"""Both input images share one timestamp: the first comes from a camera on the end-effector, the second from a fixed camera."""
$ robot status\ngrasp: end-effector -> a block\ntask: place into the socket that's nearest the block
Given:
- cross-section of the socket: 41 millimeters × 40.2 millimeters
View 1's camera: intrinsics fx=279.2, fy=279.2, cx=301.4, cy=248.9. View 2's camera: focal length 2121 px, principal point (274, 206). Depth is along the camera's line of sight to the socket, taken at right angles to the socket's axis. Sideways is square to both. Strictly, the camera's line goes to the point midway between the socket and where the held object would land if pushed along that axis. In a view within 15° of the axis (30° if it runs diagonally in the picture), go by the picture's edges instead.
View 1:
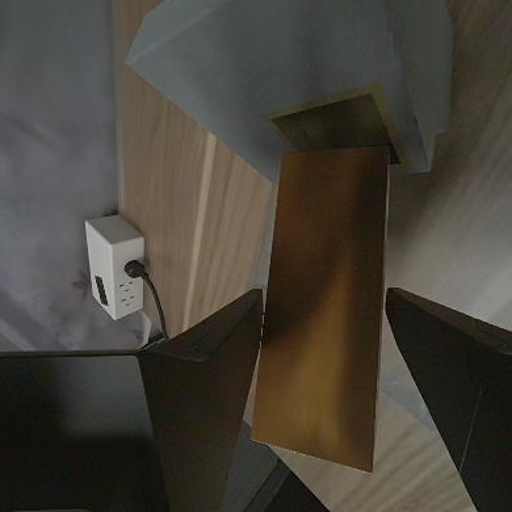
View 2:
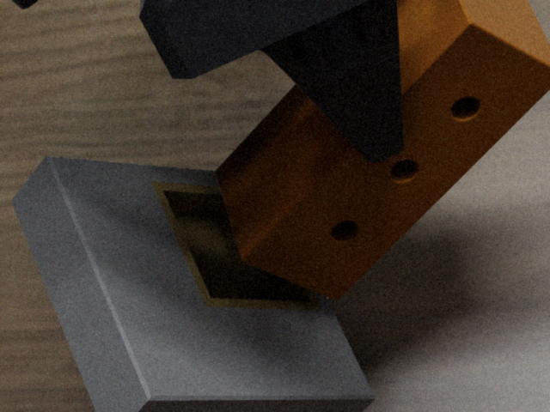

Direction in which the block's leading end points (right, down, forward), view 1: [0.09, -0.98, 0.15]
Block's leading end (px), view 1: (341, 171)
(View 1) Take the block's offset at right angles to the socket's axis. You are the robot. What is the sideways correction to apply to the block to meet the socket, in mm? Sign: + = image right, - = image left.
-3.7 mm
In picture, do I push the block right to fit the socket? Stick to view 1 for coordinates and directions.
No
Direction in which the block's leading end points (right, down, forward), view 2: [-0.62, 0.65, 0.44]
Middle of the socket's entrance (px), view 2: (236, 246)
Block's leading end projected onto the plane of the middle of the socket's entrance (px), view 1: (344, 156)
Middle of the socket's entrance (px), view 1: (338, 142)
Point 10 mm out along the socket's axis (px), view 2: (254, 226)
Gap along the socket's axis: 7.7 mm
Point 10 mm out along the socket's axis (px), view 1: (333, 163)
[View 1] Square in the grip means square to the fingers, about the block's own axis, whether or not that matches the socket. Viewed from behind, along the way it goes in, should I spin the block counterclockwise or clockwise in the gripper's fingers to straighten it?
clockwise
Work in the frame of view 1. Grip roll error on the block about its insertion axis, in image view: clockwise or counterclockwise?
counterclockwise
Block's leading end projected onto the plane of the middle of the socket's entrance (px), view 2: (261, 251)
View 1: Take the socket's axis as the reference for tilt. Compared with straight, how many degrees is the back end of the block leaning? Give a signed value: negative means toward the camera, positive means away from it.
+5°
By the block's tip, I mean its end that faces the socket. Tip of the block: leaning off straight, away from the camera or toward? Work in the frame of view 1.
Toward
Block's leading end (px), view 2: (275, 236)
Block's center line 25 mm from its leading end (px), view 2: (326, 183)
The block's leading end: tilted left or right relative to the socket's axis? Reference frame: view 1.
Left
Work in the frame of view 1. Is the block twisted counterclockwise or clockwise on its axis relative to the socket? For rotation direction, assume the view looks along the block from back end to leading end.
Clockwise
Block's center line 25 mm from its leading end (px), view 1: (336, 227)
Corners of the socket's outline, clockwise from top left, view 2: (162, 190), (260, 198), (309, 301), (211, 297)
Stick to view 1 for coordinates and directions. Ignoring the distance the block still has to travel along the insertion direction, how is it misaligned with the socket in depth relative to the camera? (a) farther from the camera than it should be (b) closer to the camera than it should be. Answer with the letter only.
a
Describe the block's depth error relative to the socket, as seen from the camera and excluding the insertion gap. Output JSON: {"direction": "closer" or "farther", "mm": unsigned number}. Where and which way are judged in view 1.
{"direction": "farther", "mm": 8.9}
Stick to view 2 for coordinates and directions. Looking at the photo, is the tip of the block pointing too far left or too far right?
It's pointing too far left.
